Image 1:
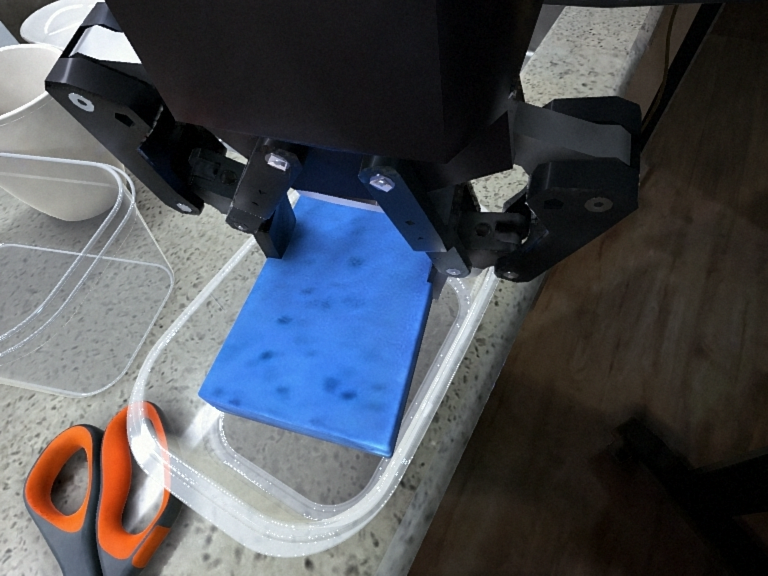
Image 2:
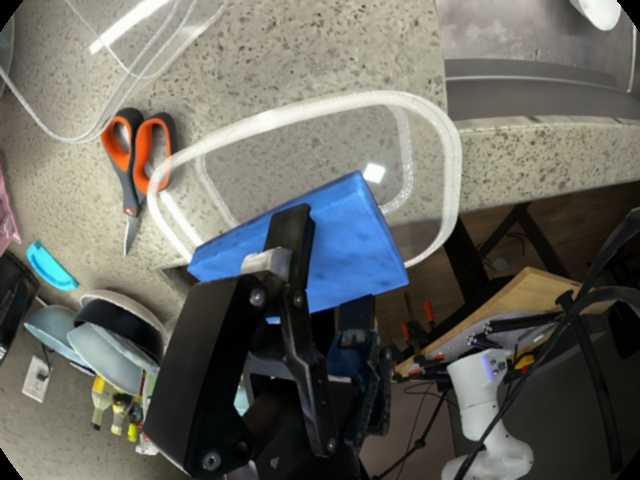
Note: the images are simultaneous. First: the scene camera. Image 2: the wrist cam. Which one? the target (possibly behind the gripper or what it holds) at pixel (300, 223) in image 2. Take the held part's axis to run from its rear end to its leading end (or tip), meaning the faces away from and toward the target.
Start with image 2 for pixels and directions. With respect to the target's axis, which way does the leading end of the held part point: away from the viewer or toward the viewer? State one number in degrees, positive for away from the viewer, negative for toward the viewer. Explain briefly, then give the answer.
If it were straight, the held part would be seen about 48° from end-on
It's seen about 48° from end-on
Its rear end leans 48 - 48 = 0°
=> 0

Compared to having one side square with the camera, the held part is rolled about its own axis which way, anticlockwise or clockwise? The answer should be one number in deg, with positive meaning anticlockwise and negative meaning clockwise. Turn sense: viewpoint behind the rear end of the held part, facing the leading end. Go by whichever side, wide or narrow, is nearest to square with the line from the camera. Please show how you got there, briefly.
Across its leading end, its midline runs from [232, 277] to [385, 220]
Square to the camera, that would run from [210, 245] to [386, 259]
So it's rolled about 35° anticlockwise
=> +35

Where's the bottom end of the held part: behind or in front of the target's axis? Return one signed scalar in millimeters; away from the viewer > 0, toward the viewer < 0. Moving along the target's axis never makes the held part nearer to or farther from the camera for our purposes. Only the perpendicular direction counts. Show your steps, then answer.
Image 2: leading end at [298, 253], target at [300, 223]
Image 1: leading end at [345, 311], target at [332, 305]
Let g be the gap along the axis, d the offset away from image 2's camera, and s the offset to the right in image 2
s ≈ 0.2 mm
In image 2 it looks 18.0 mm out along the axis: 0.66 g + 0.75 d = 18.0
In image 1 it looks -4.4 mm out along the axis: 0.54 g - 0.79 d + 0.3 s = -4.4
Solving: g = 11.7 mm, d = 13.7 mm
=> +13.7

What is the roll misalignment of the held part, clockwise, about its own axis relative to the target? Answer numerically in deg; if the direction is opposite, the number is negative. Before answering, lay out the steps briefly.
Across its leading end, its midline runs from [232, 277] to [385, 220]
Matched to the target, that would run from [221, 266] to [390, 236]
So it's rolled about 14° anticlockwise
=> -14
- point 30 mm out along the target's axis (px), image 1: [320, 269]
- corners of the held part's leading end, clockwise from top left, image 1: [313, 208], [450, 231], [392, 461], [216, 411]
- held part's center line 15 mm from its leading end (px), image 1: [340, 293]
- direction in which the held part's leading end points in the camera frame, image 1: [0.06, 0.54, 0.84]
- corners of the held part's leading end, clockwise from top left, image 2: [195, 246], [359, 167], [403, 258], [263, 302]
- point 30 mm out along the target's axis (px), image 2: [297, 261]
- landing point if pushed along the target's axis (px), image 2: [299, 239]
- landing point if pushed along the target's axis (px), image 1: [349, 324]
